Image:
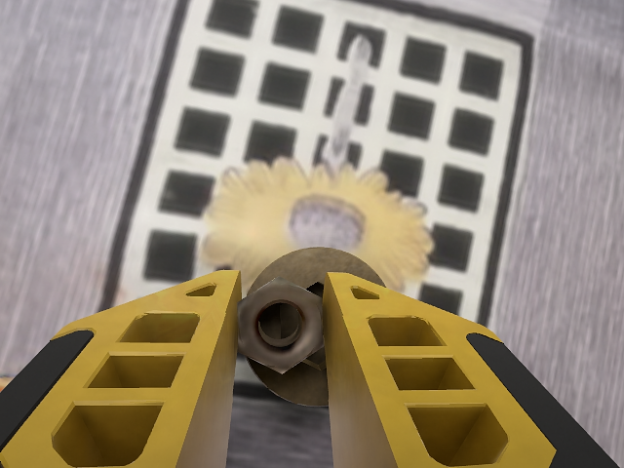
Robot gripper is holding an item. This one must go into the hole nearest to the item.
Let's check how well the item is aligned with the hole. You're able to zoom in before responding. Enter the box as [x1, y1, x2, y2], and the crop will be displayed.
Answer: [120, 198, 390, 468]
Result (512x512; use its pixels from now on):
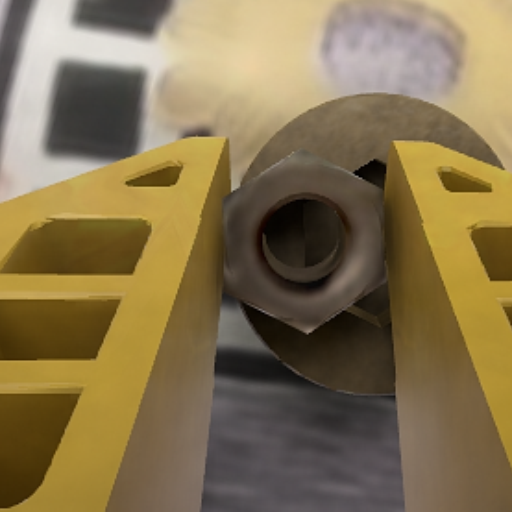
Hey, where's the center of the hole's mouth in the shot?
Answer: (378,242)
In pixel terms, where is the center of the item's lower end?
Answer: (302,230)
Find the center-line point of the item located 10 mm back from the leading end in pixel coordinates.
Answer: (304,238)
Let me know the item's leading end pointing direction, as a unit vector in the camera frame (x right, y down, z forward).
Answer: [-0.10, 0.10, 0.99]
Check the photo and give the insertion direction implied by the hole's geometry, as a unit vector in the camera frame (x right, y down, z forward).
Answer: [-0.09, 0.09, 0.99]
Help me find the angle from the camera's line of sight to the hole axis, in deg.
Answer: 9°
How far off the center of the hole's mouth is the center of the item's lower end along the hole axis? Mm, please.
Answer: Hard to tell from nearly end-on: about 0 to 9 mm. A look from the side would help.
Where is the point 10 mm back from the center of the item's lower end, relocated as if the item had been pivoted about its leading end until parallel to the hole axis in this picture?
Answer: (303,239)
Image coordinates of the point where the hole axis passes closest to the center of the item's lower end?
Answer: (380,244)
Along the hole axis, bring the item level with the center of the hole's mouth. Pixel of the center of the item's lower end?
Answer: (301,229)
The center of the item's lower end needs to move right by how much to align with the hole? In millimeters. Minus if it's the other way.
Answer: +10
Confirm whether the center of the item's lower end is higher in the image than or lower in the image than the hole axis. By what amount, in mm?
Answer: higher, 2 mm
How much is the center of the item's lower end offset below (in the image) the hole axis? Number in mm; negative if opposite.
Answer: -2
